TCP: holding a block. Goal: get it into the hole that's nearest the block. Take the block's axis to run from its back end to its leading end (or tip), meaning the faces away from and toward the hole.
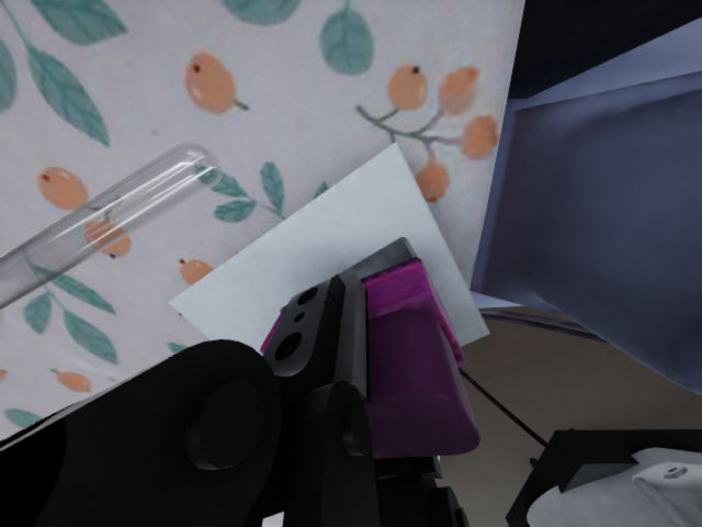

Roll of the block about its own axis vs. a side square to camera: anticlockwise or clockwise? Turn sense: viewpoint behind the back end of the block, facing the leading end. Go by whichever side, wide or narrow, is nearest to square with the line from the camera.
anticlockwise
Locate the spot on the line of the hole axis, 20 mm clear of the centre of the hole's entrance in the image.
(359, 334)
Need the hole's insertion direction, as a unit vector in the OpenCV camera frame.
[0.00, -0.37, 0.93]
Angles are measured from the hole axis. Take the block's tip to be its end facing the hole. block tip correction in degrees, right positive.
-8
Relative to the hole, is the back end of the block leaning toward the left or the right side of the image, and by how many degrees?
Toward the left side, 8 degrees
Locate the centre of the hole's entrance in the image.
(358, 304)
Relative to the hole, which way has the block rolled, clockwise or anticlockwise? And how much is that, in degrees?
clockwise, 2°
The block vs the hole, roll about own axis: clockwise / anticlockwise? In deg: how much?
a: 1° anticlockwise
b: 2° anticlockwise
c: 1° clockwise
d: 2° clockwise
d
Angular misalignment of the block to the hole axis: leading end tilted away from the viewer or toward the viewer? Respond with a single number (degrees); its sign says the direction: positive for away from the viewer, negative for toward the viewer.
-9
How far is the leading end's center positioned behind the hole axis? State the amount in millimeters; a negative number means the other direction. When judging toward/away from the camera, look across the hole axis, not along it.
-0.4
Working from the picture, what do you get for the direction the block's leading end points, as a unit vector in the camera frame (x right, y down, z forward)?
[0.13, -0.52, 0.85]
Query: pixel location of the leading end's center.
(359, 315)
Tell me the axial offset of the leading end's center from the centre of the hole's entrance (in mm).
9.3 mm
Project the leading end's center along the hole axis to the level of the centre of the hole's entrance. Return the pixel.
(358, 303)
